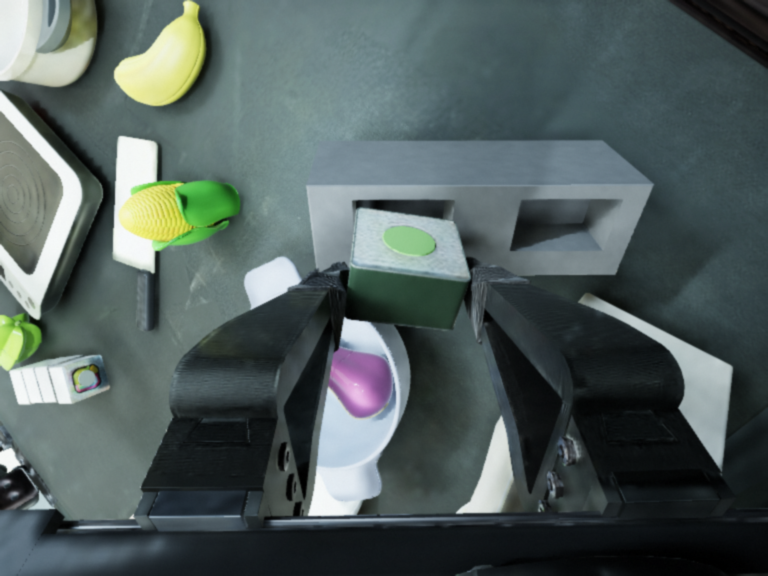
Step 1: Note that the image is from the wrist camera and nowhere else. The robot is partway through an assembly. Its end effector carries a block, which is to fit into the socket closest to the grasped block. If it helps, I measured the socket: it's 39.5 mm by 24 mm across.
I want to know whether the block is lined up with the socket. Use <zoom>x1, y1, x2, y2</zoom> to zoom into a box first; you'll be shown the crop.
<zoom>300, 150, 480, 330</zoom>
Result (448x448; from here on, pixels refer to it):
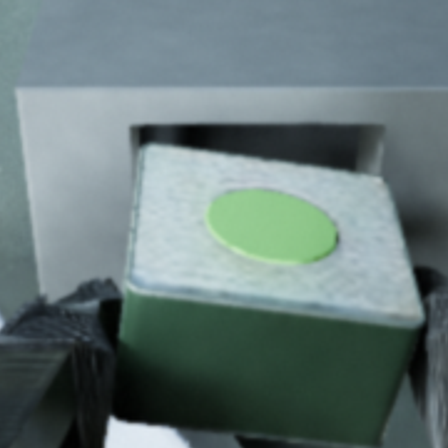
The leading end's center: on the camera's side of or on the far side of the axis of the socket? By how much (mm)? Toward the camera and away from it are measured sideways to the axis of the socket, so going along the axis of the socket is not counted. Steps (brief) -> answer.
Leading end at [253, 219], socket at [255, 191]
Gap along the axis ≈ 8.0 mm
Pushed straight in, it lands at [250, 193]
Its miss has a component of 1.6 px away from the camera
Scale that way ≈ 5.39 px/mm
Offset = 1.6 / 5.39 = 0.3 mm
=> Far side, 0.3 mm
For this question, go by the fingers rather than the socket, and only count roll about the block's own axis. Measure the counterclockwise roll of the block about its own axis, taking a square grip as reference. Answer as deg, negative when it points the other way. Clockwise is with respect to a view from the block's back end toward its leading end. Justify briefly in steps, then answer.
Across its leading end, its midline runs from [134, 203] to [369, 235]
Square in the fingers, that would run from [133, 220] to [372, 218]
So it's rolled about 9° clockwise
=> -9
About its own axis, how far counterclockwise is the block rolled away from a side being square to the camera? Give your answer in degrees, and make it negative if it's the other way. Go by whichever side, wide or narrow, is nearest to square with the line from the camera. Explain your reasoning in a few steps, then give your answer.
Across its leading end, its midline runs from [134, 203] to [369, 235]
Square to the camera, that would run from [134, 227] to [373, 211]
So it's rolled about 13° clockwise
=> -13
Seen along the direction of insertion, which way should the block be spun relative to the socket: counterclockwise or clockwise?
It should be spun counterclockwise.
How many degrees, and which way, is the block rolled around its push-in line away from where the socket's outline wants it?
9° clockwise.
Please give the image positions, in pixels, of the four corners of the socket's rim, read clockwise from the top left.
[129, 123], [385, 122], [370, 253], [135, 254]
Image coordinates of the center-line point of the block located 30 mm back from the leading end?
[260, 337]
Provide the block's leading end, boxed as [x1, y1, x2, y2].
[126, 140, 387, 291]
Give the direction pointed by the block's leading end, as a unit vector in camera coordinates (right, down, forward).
[0.00, -0.61, 0.79]
